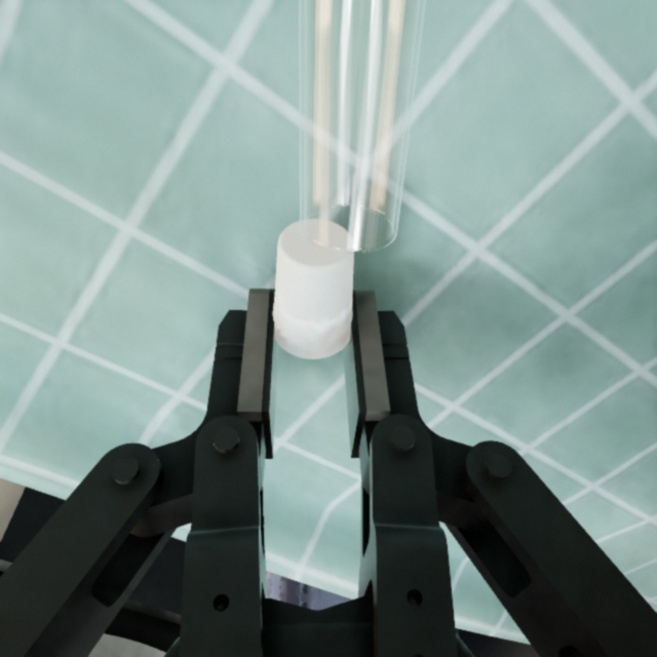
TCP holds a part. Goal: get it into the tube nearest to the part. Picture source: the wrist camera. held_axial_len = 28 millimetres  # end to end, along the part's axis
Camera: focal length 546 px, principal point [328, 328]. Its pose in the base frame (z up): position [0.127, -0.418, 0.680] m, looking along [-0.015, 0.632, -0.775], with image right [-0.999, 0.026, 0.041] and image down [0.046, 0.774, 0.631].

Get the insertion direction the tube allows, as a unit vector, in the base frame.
[-0.06, -1.00, 0.00]
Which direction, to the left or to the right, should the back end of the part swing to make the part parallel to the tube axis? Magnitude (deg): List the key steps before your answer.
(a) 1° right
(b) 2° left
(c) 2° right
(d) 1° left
Leading end at [316, 241]
20 mm back along its center line: [313, 306]
If it were straight, that would be at [314, 317]
The difference has a component of 2.5 px to the left
At about 4.3 px/mm, that's 2.5 / 4.3 = 0.6 mm
Its back end leans asin(0.6 / 20) = 2° that way, so its leading end points to the right
Answer: c
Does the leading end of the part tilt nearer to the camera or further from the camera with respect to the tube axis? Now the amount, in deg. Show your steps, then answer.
Leading end at [316, 241]
20 mm back along its center line: [313, 306]
If it were straight, that would be at [314, 317]
The difference has a component of 10.2 px further from the camera
At about 2.62 px/mm, that's 10.2 / 2.62 = 3.9 mm
Its back end leans asin(3.9 / 20) = 11° that way, so its leading end points nearer to the camera
Answer: nearer, 11°
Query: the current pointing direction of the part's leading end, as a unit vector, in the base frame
[-0.07, -0.98, 0.20]
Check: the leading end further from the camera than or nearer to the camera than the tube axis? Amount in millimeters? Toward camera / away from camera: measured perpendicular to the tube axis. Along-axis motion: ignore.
nearer, 0.2 mm
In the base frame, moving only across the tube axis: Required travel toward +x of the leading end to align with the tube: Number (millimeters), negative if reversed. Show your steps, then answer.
Move to the right ≈ 6.5 mm, along [-1.00, 0.06, 0.07]
Move further from the camera ≈ 0.2 mm, along [-0.07, 0.00, -1.00]
x: 6.5 × -1.0 + 0.2 × -0.07 = -6.5 mm
Answer: -6.5
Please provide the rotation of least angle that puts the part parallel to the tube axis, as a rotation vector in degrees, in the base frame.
[11, -1, 1]
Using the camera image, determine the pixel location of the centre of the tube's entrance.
[348, 228]
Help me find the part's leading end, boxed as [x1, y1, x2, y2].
[277, 216, 354, 268]
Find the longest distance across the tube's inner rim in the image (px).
89 px
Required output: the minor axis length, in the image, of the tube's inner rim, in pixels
43 px
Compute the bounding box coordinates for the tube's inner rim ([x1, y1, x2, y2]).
[303, 208, 392, 252]
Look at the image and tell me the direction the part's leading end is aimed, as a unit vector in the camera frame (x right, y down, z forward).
[0.05, -0.64, -0.77]
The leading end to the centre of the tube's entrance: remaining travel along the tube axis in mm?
3.1 mm
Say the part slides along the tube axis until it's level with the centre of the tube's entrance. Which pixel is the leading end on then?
[316, 228]
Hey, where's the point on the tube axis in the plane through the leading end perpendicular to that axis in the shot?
[347, 242]
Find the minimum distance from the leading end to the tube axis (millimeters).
6.5 mm
